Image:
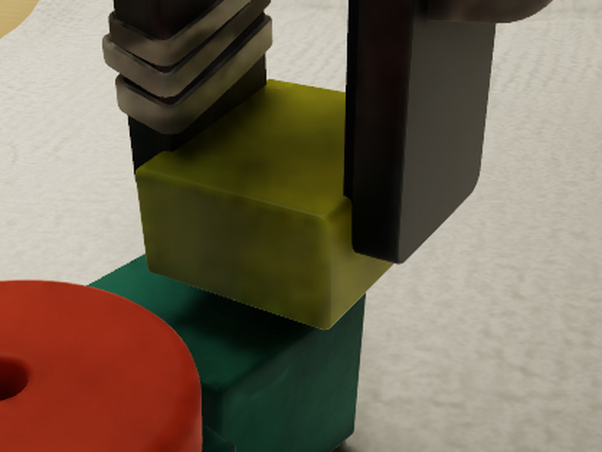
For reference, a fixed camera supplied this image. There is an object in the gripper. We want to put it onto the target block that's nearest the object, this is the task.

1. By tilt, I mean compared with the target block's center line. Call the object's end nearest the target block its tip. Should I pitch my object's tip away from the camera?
No.
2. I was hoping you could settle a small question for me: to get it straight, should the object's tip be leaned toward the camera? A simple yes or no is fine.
Yes
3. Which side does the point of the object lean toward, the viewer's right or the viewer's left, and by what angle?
The viewer's right, 4°
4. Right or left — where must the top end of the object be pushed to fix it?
It must be pushed to the right.
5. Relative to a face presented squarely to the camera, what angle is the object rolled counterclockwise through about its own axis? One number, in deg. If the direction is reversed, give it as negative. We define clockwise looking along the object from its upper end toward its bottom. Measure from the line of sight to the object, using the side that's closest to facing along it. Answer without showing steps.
-33
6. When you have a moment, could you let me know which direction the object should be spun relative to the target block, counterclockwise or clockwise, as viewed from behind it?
Clockwise
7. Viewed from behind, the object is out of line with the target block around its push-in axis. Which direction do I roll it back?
Clockwise
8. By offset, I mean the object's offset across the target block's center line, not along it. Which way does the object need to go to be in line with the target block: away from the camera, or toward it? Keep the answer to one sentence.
It needs to go away from the camera.
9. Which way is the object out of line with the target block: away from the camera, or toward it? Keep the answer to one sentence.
It is out of line toward the camera.
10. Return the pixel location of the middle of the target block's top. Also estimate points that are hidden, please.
(206, 295)
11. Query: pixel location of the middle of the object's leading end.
(296, 244)
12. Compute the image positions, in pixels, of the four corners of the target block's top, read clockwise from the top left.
(44, 304), (197, 221), (370, 286), (218, 393)
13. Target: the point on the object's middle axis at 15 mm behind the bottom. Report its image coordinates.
(293, 138)
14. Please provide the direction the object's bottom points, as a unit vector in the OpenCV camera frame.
[0.14, 0.80, 0.58]
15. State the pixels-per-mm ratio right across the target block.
7.4
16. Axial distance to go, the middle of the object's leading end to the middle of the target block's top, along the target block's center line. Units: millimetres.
9 mm
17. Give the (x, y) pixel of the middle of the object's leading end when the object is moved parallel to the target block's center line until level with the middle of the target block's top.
(293, 301)
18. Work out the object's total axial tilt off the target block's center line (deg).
5°
